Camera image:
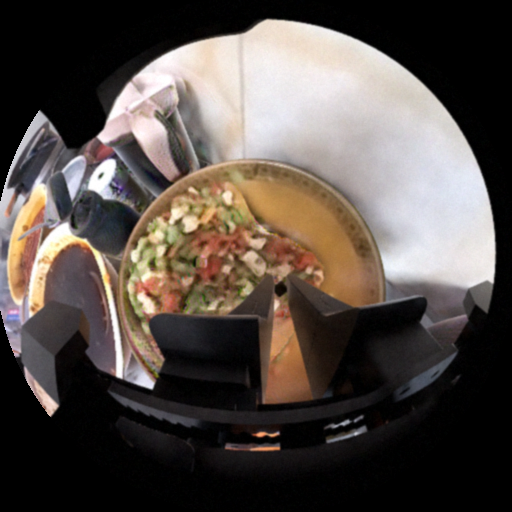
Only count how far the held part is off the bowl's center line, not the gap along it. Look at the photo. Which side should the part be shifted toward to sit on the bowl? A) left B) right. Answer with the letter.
A
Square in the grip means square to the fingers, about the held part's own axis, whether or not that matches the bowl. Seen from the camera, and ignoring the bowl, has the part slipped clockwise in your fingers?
No
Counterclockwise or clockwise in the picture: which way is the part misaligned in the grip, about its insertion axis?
counterclockwise
